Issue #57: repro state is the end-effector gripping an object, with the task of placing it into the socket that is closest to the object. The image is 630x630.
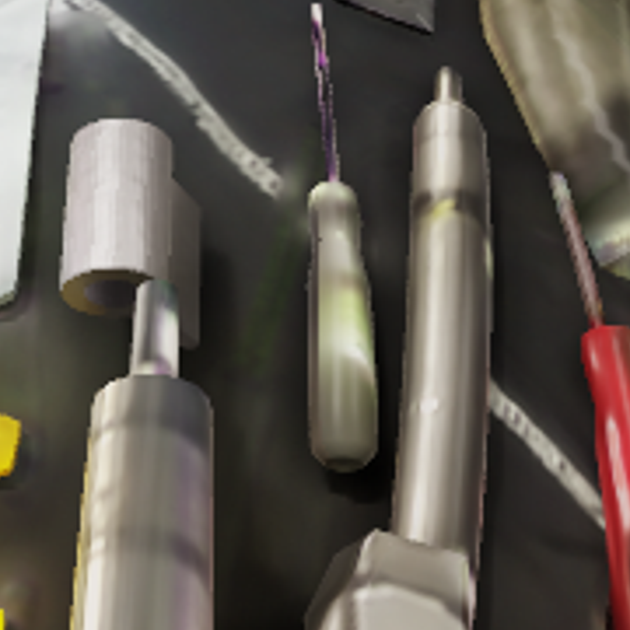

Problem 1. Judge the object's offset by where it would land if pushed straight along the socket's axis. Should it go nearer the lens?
No
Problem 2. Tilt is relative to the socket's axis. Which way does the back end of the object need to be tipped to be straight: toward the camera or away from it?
The back end needs to be tipped away from the camera.
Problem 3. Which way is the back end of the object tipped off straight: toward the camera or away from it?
The back end is tipped toward the camera.
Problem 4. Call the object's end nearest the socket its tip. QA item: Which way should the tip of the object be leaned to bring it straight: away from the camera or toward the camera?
The tip should be leaned 15° toward the camera.
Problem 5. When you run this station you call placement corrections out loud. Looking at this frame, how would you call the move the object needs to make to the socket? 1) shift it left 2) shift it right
1
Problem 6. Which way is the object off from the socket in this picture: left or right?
right
